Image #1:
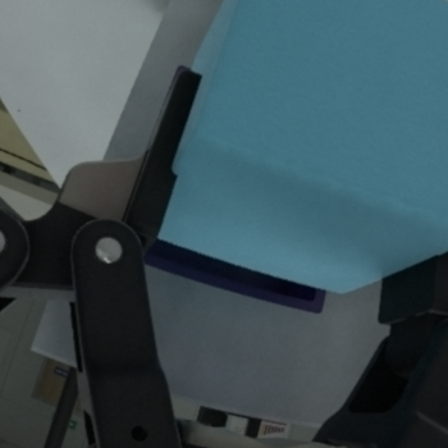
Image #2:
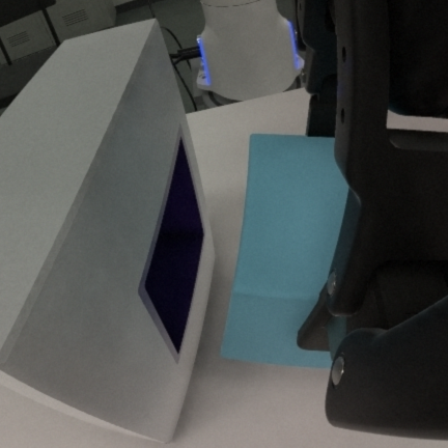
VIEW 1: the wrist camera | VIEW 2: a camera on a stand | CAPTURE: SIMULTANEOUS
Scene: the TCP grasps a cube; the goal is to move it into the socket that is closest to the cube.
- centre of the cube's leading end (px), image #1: [265, 170]
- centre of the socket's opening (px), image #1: [245, 187]
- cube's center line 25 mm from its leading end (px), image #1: [301, 134]
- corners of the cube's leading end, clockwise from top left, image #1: [197, 52], [364, 119], [343, 295], [133, 230]
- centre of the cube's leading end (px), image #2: [239, 253]
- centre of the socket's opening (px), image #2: [183, 252]
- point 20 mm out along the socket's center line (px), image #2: [236, 253]
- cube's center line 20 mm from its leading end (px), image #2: [293, 258]
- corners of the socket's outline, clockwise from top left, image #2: [180, 134], [204, 234], [178, 355], [143, 286]
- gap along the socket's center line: 21.1 mm
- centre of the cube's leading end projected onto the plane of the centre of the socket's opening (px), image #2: [183, 252]
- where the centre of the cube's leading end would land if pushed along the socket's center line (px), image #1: [246, 188]

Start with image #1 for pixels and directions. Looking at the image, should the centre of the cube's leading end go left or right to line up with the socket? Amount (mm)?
left, 0.1 mm

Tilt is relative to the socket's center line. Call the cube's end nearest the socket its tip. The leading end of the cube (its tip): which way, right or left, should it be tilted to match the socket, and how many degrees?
Right, 4.3°

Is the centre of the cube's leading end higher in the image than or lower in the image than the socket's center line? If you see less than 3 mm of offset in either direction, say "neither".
neither

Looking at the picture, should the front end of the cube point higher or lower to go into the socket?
higher

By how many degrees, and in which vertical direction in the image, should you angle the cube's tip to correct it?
5.0° up

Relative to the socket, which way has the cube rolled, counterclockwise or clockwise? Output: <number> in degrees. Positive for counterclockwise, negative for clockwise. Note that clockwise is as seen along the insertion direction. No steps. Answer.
0.0

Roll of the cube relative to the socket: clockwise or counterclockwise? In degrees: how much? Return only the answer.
0.0°
